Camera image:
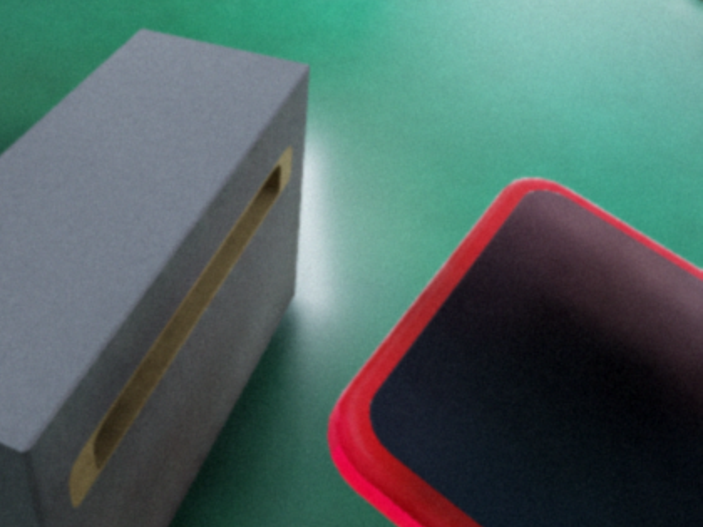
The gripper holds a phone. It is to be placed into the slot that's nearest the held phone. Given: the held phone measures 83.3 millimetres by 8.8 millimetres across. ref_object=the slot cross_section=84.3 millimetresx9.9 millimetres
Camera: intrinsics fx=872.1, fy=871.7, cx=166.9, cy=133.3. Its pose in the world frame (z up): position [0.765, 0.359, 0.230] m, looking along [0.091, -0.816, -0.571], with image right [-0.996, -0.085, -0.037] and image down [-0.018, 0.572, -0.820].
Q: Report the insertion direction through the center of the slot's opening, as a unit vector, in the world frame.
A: [0.92, -0.38, 0.00]
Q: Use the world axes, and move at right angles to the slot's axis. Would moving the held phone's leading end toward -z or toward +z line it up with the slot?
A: -z
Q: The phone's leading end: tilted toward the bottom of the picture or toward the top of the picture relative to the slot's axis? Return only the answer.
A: up
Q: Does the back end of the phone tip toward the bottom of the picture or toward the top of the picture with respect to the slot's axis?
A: down
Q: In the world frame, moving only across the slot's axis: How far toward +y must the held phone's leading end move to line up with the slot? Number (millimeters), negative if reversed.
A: 8
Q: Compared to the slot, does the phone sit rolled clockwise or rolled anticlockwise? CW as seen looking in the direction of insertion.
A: anticlockwise
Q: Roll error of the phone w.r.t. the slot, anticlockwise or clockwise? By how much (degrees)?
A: anticlockwise, 2°
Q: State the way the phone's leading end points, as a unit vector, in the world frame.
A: [0.80, -0.55, 0.26]
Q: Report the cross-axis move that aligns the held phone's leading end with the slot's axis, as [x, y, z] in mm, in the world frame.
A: [3.5, 8.4, -11.7]
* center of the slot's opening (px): [203, 291]
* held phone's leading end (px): [428, 283]
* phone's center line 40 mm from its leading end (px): [638, 429]
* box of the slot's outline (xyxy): [93, 165, 280, 464]
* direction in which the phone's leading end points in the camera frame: [-0.76, -0.54, 0.37]
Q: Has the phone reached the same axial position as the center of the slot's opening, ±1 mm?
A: no
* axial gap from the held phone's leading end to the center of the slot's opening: 41 mm
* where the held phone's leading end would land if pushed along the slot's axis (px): [222, 220]
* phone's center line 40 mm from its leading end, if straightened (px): [673, 358]
